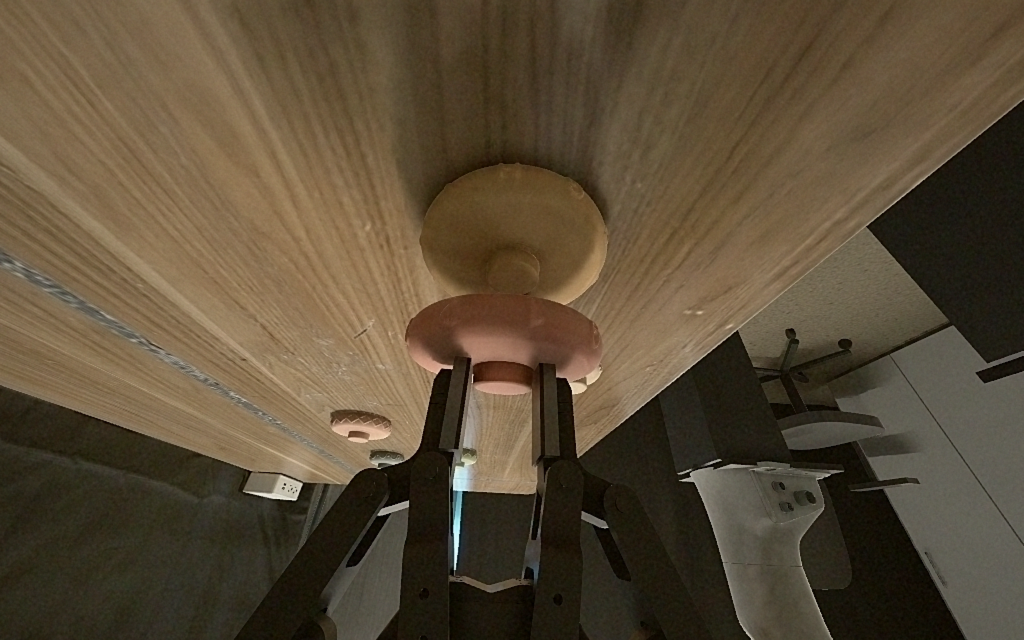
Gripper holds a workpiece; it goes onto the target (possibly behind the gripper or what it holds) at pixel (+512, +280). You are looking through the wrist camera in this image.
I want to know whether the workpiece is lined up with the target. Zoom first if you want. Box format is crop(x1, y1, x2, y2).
crop(400, 170, 700, 470)
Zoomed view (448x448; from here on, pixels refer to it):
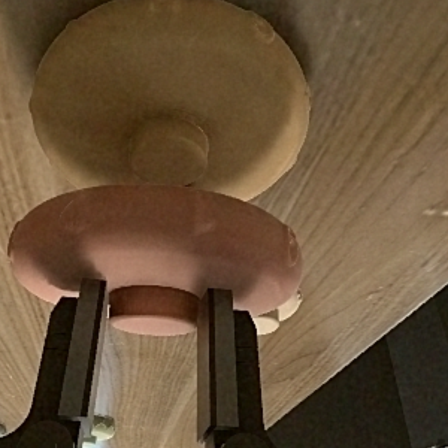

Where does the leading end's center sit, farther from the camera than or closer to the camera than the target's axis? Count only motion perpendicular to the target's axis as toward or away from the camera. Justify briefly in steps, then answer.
Leading end at (158, 242), target at (168, 165)
Gap along the axis ≈ 25.1 mm
Pushed straight on, it lands at (161, 180)
Its miss has a component of 15.1 px farther from the camera
Scale that way ≈ 1.96 px/mm
Offset = 15.1 / 1.96 = 7.7 mm
Answer: Farther

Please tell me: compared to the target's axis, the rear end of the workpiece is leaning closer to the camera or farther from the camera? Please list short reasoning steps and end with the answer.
Leading end at (158, 242)
20 mm back along its center line: (154, 305)
If it were straight, that would be at (155, 301)
The difference has a component of 5.6 px farther from the camera
At about 1.5 px/mm, that's 5.6 / 1.5 = 3.7 mm
Its rear end leans asin(3.7 / 20) = 11° that way, so its leading end points closer to the camera
Answer: Farther

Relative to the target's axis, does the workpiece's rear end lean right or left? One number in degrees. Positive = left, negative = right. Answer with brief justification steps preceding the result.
Leading end at (158, 242)
20 mm back along its center line: (154, 305)
If it were straight, that would be at (155, 301)
The difference has a component of 1.0 px left
At about 3.44 px/mm, that's 1.0 / 3.44 = 0.3 mm
Its rear end leans asin(0.3 / 20) = 1° that way, so its leading end points right
Answer: 1

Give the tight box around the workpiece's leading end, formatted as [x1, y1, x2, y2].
[25, 178, 291, 281]

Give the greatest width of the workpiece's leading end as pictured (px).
266 px

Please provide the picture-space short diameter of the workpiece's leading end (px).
102 px

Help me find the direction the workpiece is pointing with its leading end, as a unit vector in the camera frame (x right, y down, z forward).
[0.05, -0.91, 0.41]

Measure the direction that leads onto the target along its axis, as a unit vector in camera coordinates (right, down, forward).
[0.03, -0.82, 0.57]
